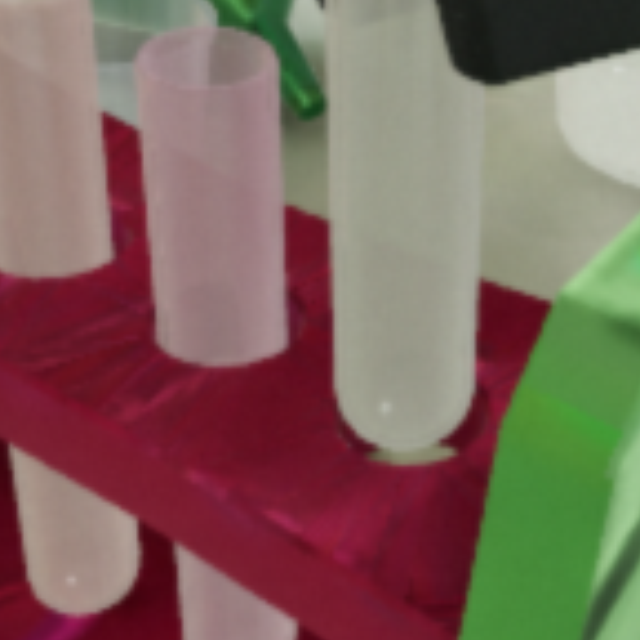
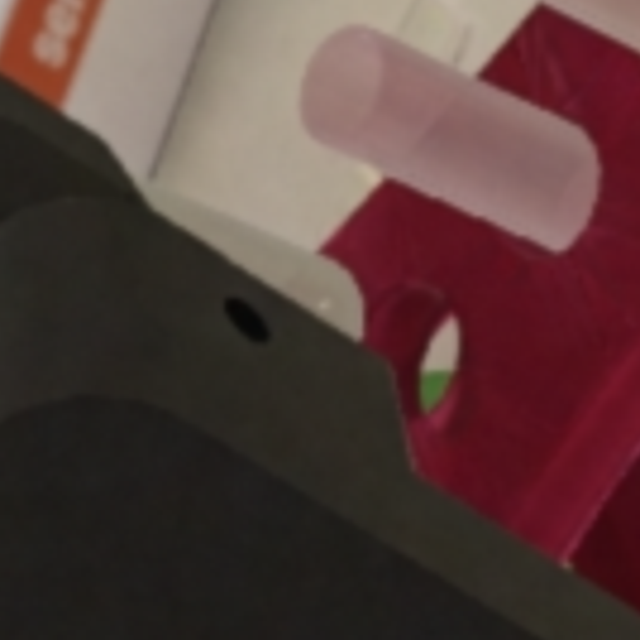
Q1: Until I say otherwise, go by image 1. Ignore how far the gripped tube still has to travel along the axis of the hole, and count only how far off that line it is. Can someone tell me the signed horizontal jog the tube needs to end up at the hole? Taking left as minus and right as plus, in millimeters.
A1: +0.6 mm

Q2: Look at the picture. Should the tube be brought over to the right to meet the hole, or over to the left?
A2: right

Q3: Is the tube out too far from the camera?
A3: No

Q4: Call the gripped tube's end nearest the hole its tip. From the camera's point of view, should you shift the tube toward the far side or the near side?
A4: The far side

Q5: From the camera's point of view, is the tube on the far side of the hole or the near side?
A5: The near side
